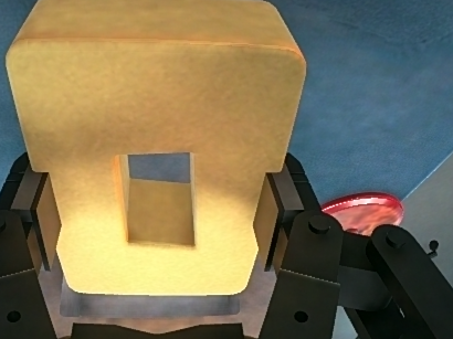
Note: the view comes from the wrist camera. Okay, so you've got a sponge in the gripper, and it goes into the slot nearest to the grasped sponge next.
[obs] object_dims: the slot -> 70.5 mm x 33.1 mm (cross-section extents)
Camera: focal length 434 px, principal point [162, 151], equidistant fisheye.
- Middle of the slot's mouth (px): [148, 279]
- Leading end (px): [155, 263]
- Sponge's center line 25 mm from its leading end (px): [157, 225]
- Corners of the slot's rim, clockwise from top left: [67, 243], [233, 240], [240, 314], [58, 316]
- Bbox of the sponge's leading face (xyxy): [74, 231, 236, 296]
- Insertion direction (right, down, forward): [0.04, 0.64, 0.76]
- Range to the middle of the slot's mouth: 17.6 cm
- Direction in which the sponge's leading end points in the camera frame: [-0.04, 0.74, 0.67]
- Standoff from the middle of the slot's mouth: 5 mm
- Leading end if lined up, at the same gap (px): [148, 274]
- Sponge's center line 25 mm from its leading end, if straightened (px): [152, 233]
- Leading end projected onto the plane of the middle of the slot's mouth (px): [156, 268]

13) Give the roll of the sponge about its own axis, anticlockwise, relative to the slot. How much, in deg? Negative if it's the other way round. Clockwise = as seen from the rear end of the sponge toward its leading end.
0

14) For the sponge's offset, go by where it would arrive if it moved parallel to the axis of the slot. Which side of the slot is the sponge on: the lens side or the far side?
the far side

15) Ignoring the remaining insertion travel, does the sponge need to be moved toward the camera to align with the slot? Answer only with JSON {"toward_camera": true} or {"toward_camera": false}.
{"toward_camera": true}

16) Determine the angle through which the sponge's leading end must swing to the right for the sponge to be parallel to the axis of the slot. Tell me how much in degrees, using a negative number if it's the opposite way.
6

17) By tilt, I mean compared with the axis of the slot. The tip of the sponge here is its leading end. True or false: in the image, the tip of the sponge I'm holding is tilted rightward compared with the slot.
False

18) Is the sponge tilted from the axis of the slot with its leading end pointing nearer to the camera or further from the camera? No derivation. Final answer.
Nearer
